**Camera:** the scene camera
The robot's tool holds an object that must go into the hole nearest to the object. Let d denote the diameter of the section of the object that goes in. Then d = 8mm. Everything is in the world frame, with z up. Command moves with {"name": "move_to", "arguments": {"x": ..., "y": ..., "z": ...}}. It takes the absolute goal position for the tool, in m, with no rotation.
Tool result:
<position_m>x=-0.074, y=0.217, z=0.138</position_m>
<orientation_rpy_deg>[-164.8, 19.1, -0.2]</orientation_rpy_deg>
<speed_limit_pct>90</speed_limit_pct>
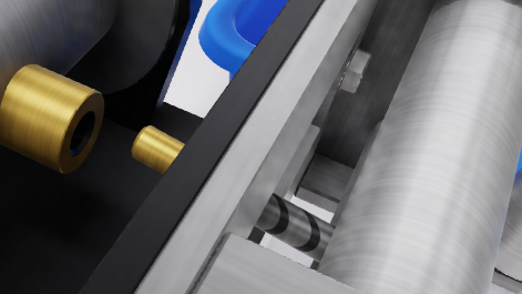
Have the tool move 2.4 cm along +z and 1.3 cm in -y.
{"name": "move_to", "arguments": {"x": -0.074, "y": 0.204, "z": 0.162}}
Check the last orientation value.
[-164.8, 19.1, -0.2]
